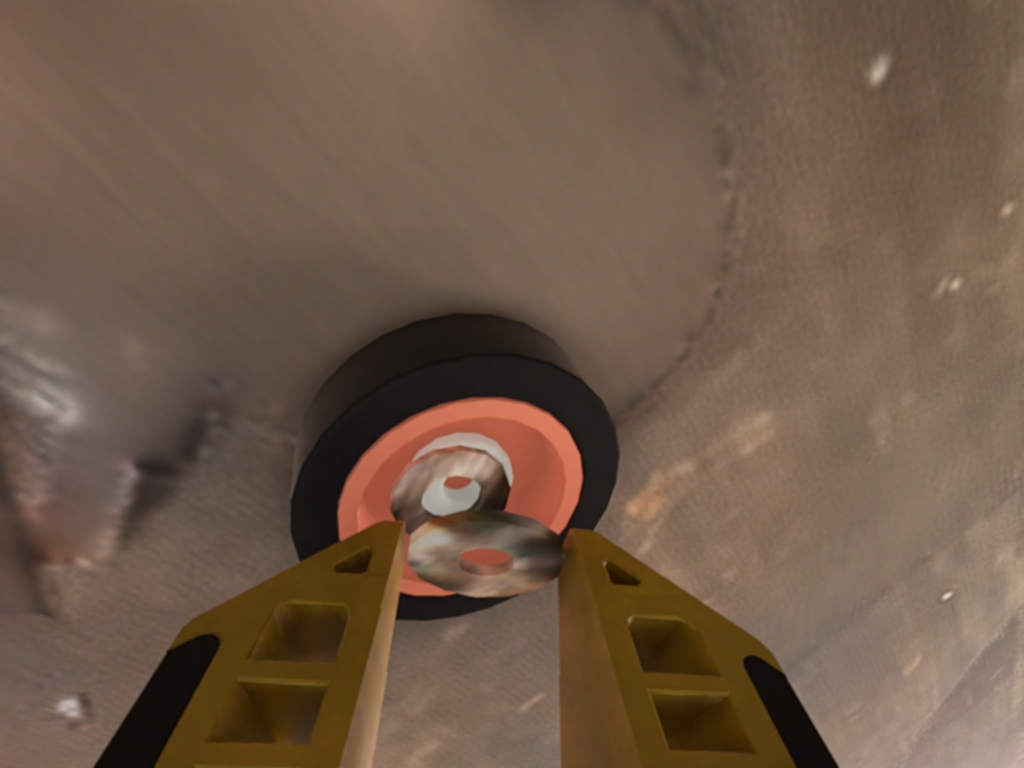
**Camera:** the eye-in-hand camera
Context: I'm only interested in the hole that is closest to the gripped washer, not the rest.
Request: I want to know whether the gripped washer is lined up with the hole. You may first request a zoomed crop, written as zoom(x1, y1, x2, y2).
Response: zoom(250, 290, 640, 680)
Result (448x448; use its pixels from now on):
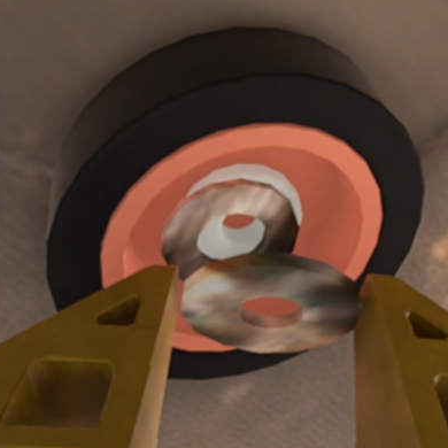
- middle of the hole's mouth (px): (247, 248)
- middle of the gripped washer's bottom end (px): (271, 300)
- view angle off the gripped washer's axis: 61°
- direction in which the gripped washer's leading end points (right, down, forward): [0.00, -0.71, 0.70]
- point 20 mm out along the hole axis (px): (271, 334)
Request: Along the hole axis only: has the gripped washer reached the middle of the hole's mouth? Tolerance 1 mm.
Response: no
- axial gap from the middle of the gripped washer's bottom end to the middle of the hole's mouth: 11.9 mm
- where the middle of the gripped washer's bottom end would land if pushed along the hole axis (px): (257, 252)
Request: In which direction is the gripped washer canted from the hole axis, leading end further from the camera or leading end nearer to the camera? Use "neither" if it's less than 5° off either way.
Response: nearer
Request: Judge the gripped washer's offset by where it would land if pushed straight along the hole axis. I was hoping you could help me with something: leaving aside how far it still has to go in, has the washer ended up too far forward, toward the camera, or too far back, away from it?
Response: back
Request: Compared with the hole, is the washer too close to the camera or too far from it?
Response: Too far
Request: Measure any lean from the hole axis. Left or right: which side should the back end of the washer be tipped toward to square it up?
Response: Right
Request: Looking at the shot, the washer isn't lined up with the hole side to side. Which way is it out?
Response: Right
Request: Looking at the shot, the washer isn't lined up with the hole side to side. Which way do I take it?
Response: Left
